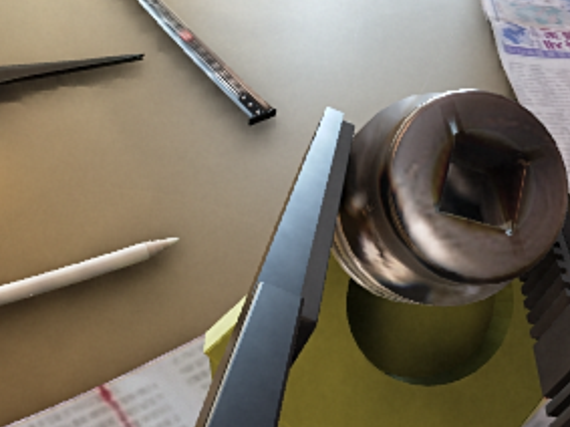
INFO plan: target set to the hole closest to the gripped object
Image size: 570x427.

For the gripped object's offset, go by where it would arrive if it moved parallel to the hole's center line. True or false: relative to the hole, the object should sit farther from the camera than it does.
True
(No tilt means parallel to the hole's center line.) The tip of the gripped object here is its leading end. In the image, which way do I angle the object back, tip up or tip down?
Tip up
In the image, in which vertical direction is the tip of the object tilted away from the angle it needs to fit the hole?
Down
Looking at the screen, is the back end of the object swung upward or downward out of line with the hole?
upward
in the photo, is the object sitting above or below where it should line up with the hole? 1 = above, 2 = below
1
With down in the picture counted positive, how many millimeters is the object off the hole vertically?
-22.9 mm
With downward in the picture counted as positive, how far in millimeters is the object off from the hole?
-22.9 mm
